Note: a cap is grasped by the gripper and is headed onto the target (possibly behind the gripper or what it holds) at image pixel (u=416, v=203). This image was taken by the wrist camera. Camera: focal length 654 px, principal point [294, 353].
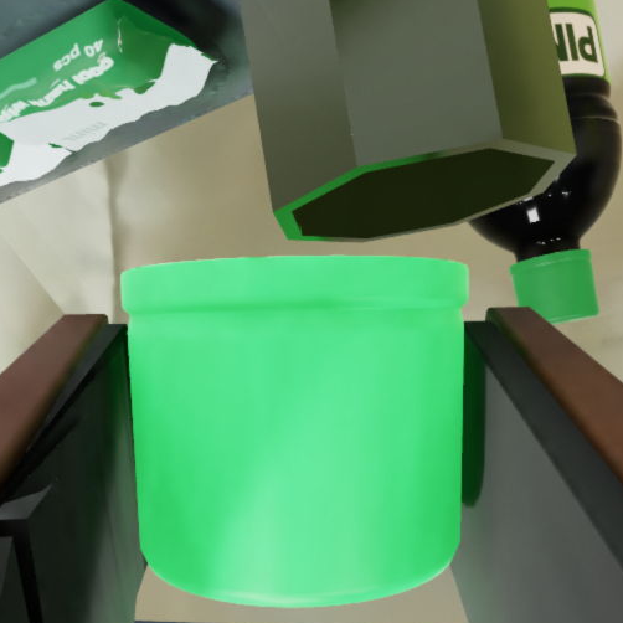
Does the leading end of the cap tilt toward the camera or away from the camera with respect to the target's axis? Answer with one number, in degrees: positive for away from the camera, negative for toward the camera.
-6
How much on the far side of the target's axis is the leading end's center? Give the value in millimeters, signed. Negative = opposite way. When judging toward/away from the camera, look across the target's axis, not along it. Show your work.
Leading end at [294, 271], target at [416, 203]
Gap along the axis ≈ 3.3 mm
Pushed straight on, it lands at [288, 236]
Its miss has a component of 8.3 px away from the camera
Scale that way ≈ 2.84 px/mm
Offset = 8.3 / 2.84 = 2.9 mm
Answer: 2.9
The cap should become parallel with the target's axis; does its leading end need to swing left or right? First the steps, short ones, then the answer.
Leading end at [294, 271]
20 mm back along its center line: [299, 491]
If it were straight, that would be at [330, 493]
The difference has a component of 33.6 px left
At about 11.06 px/mm, that's 33.6 / 11.06 = 3.0 mm
Its rear end leans asin(3.0 / 20) = 9° that way, so its leading end points right
Answer: left
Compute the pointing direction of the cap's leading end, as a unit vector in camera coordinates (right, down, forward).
[-0.02, -1.00, -0.05]
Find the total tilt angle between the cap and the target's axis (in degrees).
10°
